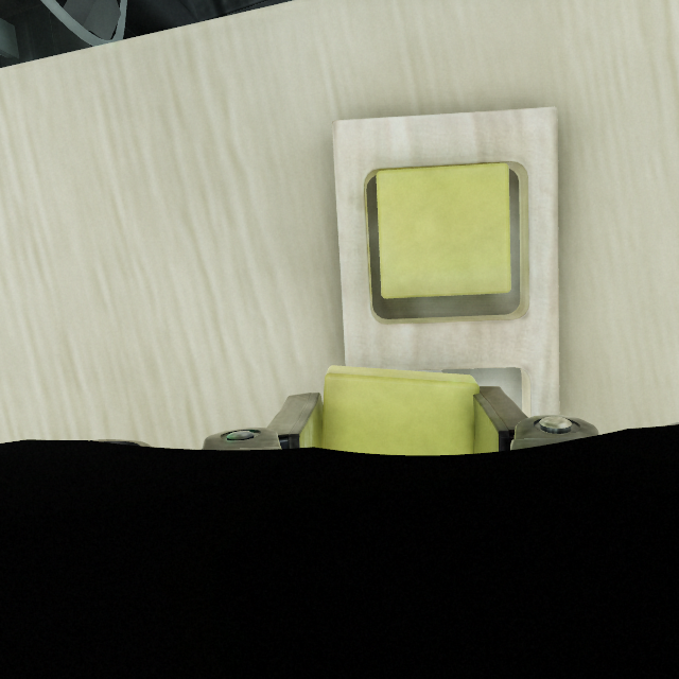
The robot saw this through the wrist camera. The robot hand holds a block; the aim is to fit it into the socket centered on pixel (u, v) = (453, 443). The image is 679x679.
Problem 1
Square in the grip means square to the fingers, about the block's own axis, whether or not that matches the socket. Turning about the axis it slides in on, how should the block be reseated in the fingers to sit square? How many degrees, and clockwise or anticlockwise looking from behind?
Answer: 7 degrees anticlockwise

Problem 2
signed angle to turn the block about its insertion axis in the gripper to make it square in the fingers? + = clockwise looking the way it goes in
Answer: -7°

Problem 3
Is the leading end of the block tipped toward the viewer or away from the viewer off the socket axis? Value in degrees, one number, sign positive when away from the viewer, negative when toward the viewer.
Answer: 0

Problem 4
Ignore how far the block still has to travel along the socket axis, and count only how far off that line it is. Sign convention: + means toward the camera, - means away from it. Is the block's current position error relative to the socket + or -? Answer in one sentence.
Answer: The error is +.

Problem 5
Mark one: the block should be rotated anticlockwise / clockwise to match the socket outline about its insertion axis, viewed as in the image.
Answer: anticlockwise
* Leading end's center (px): (395, 439)
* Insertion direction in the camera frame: [0.08, -0.13, 0.99]
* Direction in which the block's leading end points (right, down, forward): [0.06, -0.14, 0.99]
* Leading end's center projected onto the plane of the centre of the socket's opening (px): (395, 412)
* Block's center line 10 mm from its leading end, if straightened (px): (395, 453)
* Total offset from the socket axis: 17.1 mm
